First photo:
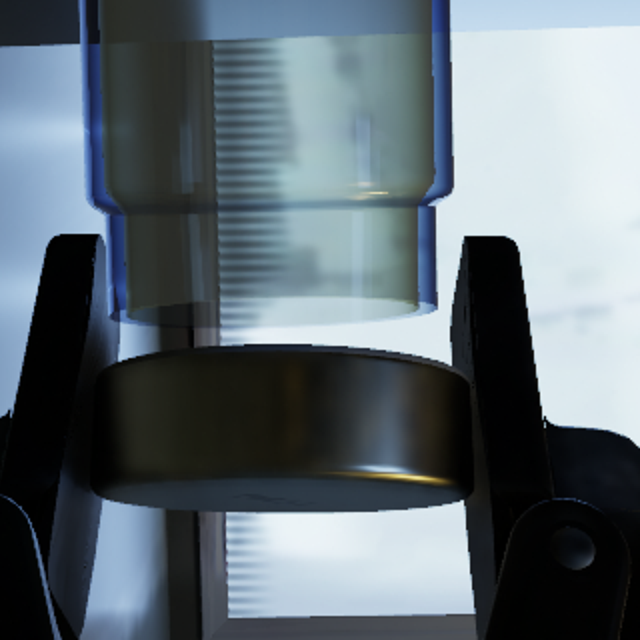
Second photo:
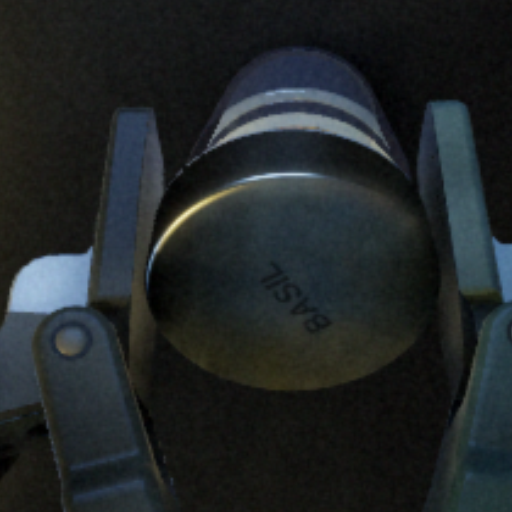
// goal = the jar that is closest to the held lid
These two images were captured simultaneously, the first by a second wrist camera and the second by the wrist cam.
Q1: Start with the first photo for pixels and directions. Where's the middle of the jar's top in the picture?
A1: (270, 210)
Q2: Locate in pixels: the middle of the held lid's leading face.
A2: (281, 382)
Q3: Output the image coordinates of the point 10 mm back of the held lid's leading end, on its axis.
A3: (281, 466)
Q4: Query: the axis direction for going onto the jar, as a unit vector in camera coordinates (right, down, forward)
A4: [-0.03, -1.00, -0.03]
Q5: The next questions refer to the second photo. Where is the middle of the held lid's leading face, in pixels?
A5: (291, 242)
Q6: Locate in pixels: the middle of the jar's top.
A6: (297, 203)
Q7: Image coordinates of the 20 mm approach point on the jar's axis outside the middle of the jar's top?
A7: (297, 238)
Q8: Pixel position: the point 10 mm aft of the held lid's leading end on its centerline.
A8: (292, 281)
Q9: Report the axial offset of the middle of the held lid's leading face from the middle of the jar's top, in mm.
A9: 21 mm
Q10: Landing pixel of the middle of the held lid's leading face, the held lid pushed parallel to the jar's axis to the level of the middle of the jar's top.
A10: (292, 205)
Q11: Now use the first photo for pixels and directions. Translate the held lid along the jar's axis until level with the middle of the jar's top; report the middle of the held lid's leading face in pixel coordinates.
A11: (277, 210)
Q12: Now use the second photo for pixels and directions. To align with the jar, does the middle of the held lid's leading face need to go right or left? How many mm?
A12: right, 1 mm
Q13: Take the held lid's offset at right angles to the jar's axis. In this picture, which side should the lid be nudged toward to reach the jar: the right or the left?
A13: It should be nudged toward the right.
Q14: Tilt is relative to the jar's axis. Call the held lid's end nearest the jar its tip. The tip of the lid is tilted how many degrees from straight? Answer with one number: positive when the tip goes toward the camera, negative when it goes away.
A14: +19.3°
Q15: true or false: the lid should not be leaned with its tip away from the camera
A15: false
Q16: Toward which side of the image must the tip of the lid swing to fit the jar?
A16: Right
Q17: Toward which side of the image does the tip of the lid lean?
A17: Left
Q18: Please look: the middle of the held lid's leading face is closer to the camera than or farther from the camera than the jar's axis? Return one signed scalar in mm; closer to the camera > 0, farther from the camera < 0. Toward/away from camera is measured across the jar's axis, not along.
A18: 0
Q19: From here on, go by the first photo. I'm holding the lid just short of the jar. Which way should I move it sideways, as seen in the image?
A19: Left.
